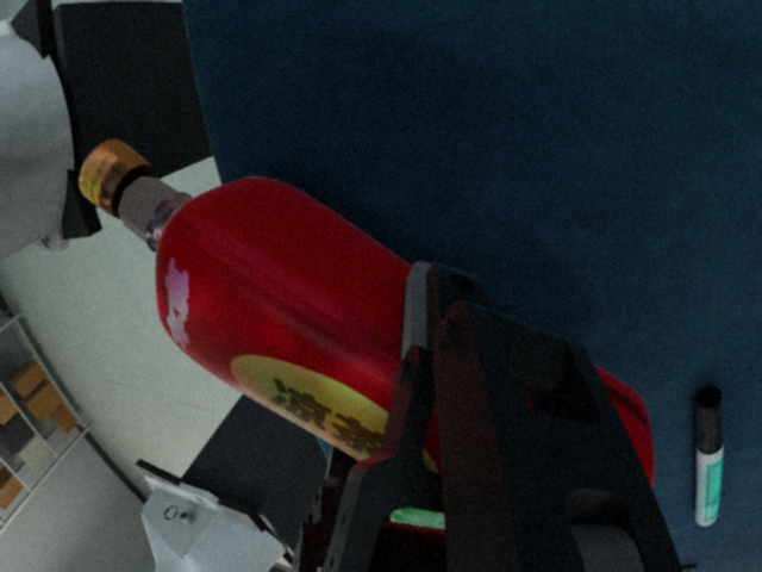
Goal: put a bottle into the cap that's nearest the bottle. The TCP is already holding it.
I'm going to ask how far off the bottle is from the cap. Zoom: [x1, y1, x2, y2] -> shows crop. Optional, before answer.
[90, 120, 330, 360]
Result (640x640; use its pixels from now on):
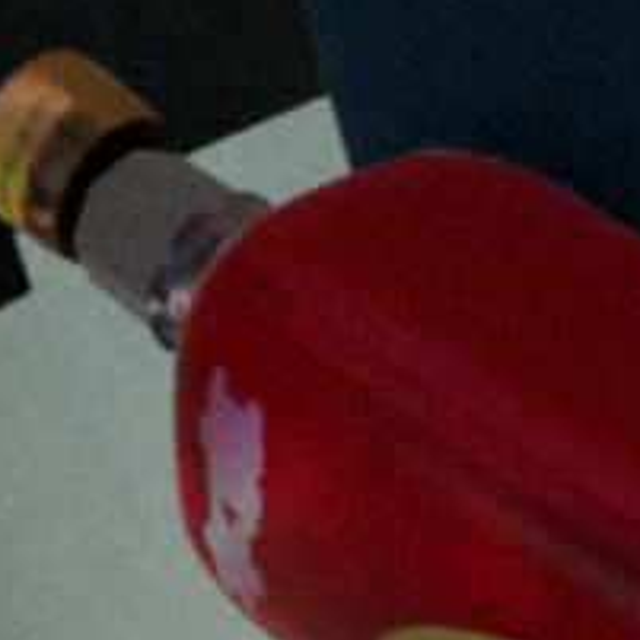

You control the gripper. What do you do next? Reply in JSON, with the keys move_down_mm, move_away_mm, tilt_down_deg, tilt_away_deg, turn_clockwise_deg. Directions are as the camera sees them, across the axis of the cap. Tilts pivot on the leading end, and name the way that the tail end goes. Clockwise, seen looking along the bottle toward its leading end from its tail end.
{"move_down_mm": -1.5, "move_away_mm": 0.4, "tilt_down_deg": 1, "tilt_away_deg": 10, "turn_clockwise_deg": 0}
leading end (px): (132, 216)
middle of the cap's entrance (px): (115, 191)
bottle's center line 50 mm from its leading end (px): (339, 363)
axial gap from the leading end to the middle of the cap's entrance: 6.3 mm
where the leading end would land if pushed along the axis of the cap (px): (109, 198)
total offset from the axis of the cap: 1.6 mm
